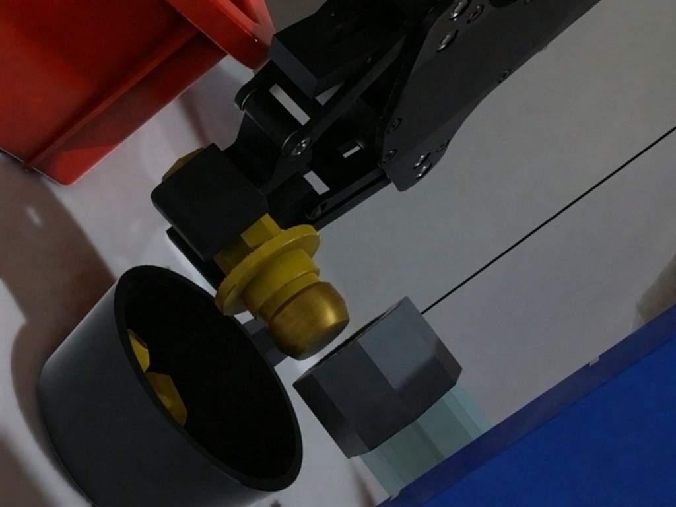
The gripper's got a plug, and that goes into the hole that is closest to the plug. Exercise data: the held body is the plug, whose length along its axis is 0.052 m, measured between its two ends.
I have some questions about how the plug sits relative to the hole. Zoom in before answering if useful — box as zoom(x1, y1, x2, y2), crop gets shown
zoom(180, 180, 420, 420)
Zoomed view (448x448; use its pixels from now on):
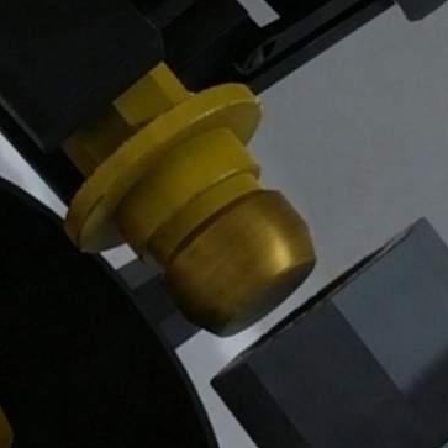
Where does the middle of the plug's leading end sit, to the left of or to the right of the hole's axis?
Left
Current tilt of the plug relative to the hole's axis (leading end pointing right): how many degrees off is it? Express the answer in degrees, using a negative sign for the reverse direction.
2
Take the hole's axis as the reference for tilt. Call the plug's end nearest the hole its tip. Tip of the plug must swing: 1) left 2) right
1
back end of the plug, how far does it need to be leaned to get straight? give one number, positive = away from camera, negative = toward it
-13°
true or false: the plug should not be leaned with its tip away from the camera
false
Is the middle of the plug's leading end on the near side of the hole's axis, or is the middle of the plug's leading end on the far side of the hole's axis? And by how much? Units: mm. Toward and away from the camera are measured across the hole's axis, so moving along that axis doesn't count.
Hard to tell from this view: probably between 6.0 mm to the near side and 9.0 mm to the far side. A closer look or another angle would help.
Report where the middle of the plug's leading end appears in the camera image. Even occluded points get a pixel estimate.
x=269, y=299
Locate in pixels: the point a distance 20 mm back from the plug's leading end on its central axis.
x=167, y=172
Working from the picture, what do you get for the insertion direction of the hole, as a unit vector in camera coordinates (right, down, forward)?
[0.61, 0.80, -0.03]
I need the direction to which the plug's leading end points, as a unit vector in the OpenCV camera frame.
[0.62, 0.74, -0.26]
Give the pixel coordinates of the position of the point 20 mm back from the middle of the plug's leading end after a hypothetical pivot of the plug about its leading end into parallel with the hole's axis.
x=166, y=164
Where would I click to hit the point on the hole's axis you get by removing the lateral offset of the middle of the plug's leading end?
x=300, y=276
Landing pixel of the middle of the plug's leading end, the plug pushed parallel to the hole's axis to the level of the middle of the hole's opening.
x=285, y=320
